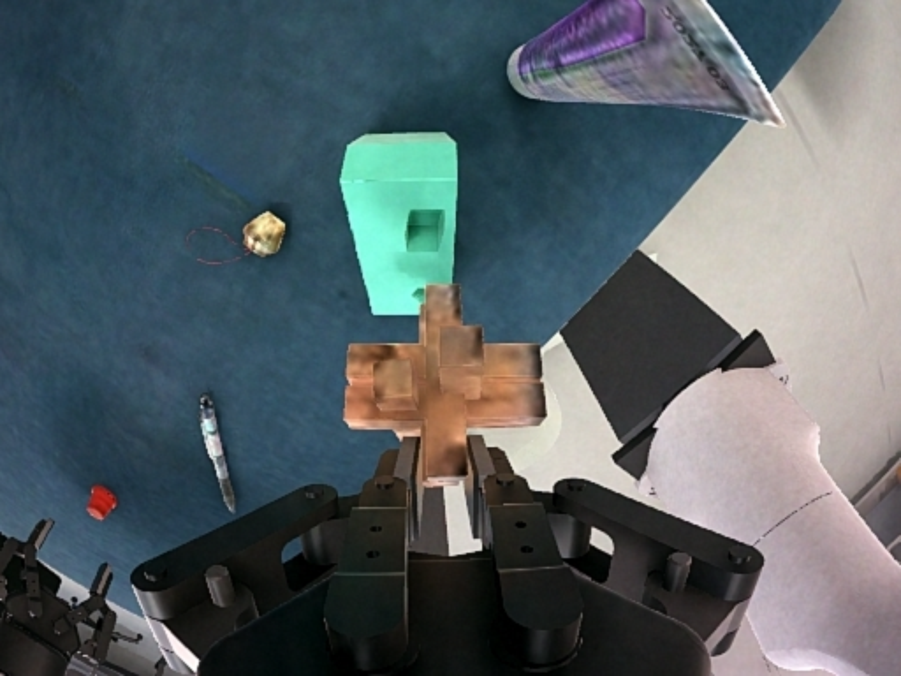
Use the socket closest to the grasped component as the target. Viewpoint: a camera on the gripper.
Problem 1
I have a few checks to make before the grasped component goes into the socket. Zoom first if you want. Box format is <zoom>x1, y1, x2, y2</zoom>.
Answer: <zoom>210, 160, 580, 530</zoom>
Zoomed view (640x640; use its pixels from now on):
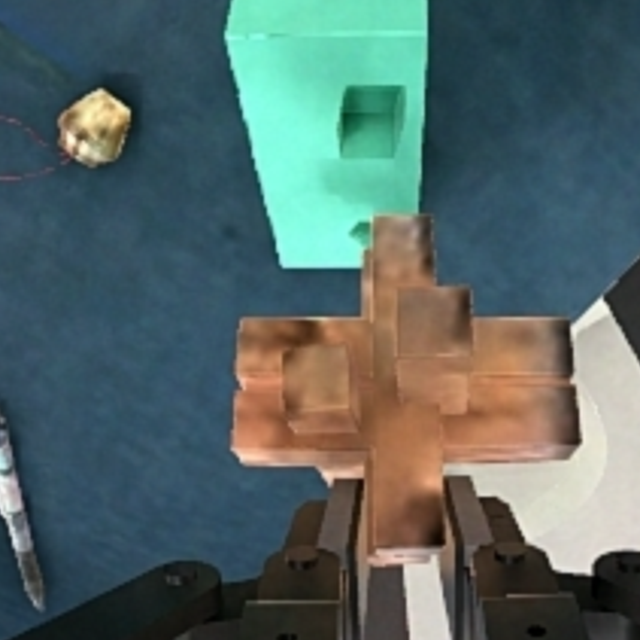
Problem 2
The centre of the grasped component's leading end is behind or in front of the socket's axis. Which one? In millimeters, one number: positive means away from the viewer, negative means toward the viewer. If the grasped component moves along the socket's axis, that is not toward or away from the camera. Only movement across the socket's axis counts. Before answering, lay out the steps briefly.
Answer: Leading end at [395, 244], socket at [370, 124]
Gap along the axis ≈ 29.0 mm
Pushed straight in, it lands at [395, 148]
Its miss has a component of 23.3 px away from the viewer
Scale that way ≈ 2.46 px/mm
Offset = 23.3 / 2.46 = 9.5 mm
Answer: +9.5
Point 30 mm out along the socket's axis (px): [369, 227]
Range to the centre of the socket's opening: 19.1 cm
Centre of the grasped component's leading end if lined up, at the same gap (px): [369, 223]
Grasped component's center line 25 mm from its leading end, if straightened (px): [396, 341]
